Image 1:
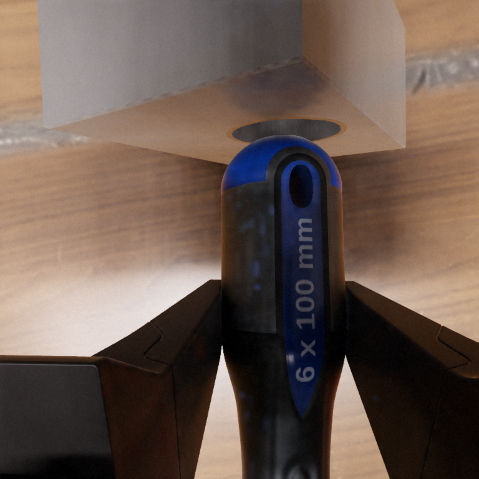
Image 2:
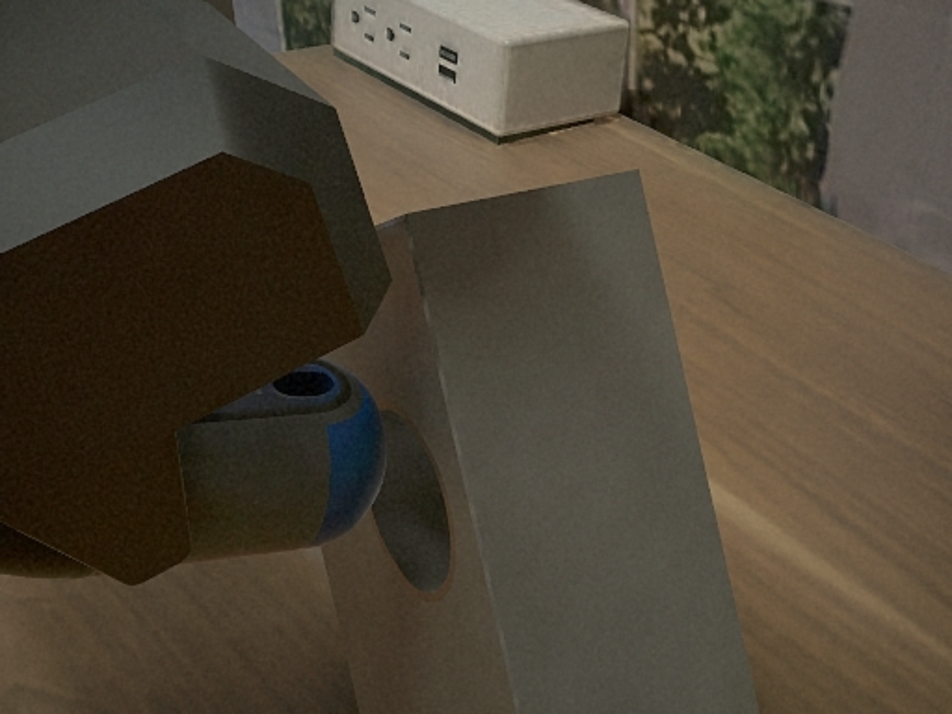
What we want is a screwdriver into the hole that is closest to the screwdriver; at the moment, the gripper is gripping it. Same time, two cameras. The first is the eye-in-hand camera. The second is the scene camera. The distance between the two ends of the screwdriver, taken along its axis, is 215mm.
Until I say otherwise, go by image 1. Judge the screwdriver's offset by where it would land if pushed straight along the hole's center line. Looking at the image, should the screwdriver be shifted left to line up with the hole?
No
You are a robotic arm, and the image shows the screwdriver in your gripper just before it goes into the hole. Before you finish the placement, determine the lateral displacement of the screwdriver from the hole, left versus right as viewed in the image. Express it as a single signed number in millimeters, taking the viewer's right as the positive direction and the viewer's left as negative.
-2 mm
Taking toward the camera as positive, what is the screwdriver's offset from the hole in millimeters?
13 mm
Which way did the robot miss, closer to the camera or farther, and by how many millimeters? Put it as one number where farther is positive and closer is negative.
-13 mm
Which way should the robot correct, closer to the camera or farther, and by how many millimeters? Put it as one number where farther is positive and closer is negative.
+13 mm
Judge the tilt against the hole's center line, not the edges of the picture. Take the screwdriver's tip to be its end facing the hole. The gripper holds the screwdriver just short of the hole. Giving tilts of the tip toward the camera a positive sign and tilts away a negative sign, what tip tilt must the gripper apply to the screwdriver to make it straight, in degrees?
+10°
